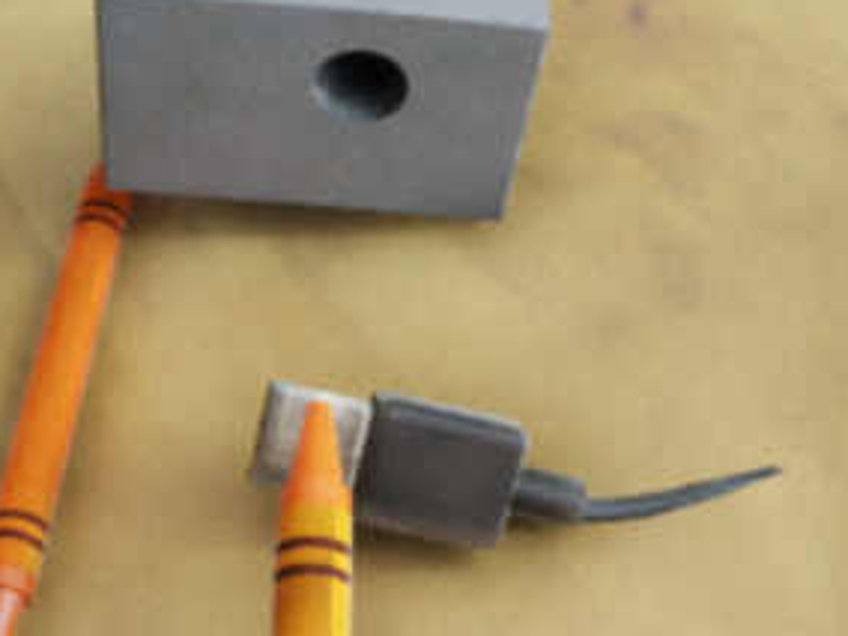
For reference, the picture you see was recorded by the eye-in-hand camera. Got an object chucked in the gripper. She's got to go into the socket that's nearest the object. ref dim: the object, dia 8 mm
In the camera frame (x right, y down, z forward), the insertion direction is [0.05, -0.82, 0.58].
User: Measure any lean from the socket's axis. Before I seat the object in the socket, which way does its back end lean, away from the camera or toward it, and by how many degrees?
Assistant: Away from the camera, by 7 degrees.
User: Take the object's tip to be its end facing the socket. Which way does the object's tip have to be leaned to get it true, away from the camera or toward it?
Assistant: Away
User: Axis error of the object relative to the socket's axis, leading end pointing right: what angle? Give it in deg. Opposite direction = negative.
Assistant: -1
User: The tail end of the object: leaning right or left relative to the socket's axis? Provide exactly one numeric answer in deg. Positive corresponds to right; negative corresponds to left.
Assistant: 1
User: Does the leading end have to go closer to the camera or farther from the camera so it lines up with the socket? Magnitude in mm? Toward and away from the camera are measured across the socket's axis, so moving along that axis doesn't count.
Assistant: 2 mm closer
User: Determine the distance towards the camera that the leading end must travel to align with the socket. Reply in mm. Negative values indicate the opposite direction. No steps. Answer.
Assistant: 2
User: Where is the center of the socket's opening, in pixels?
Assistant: [360, 87]
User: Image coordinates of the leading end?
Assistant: [318, 403]
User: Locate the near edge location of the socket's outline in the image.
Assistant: [362, 50]
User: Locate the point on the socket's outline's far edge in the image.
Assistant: [358, 122]
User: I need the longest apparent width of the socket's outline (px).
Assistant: 97
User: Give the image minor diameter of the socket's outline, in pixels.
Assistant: 72
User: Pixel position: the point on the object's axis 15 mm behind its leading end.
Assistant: [314, 527]
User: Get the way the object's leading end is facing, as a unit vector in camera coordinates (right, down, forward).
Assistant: [0.04, -0.88, 0.48]
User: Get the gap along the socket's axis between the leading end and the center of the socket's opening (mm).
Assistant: 51
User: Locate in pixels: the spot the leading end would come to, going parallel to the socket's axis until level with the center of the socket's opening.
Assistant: [334, 96]
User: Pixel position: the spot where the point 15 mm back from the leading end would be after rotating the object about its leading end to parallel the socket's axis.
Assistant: [312, 520]
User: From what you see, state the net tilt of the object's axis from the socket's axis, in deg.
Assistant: 7
